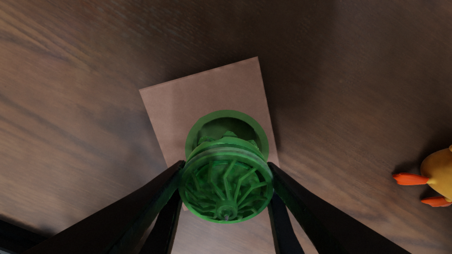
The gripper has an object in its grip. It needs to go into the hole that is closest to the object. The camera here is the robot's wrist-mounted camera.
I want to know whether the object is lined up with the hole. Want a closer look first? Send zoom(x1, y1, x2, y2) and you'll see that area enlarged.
zoom(150, 90, 300, 240)
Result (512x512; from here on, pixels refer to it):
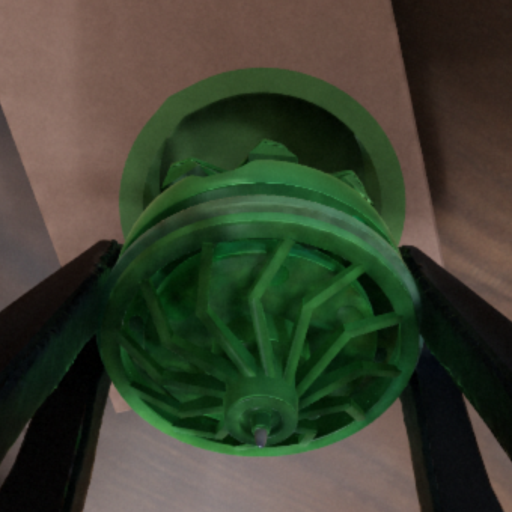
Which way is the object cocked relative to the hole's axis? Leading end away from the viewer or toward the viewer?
Toward
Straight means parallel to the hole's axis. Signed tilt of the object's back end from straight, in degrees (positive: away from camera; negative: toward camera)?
+12°
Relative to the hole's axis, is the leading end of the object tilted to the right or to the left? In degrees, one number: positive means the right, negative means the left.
-1
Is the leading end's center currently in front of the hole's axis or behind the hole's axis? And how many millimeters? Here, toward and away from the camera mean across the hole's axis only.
4 mm behind
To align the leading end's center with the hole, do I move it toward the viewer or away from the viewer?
Toward
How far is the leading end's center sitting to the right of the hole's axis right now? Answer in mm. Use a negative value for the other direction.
0
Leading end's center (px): (259,253)
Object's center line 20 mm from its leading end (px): (259,332)
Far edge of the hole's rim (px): (260,318)
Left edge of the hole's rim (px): (141,208)
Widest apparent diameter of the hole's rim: 239 px
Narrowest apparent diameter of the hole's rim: 224 px
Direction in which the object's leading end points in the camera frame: [0.00, -0.41, 0.91]
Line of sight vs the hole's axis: 22°
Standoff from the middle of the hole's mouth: 13 mm
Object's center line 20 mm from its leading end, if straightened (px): (258,311)
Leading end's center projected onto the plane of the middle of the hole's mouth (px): (259,227)
